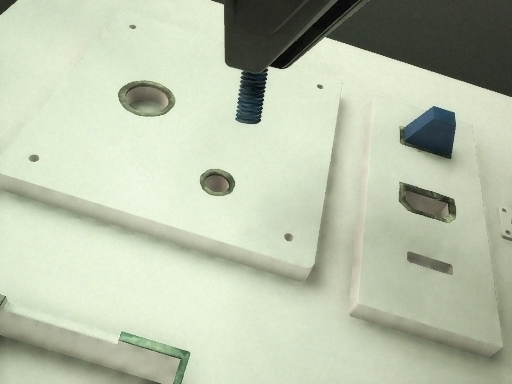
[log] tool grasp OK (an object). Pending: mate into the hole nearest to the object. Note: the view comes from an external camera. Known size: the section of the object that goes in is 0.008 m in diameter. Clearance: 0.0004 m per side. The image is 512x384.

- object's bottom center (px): (247, 120)
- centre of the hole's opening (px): (217, 182)
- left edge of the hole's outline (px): (205, 179)
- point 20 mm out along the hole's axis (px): (227, 143)
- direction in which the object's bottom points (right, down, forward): [-0.14, 0.90, 0.41]
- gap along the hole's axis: 32 mm
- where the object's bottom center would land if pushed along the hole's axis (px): (229, 187)

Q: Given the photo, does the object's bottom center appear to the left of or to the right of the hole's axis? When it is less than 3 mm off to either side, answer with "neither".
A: right

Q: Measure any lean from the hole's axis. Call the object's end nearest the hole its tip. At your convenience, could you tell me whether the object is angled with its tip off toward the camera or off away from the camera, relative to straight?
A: Toward

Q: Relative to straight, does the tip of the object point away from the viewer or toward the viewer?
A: toward
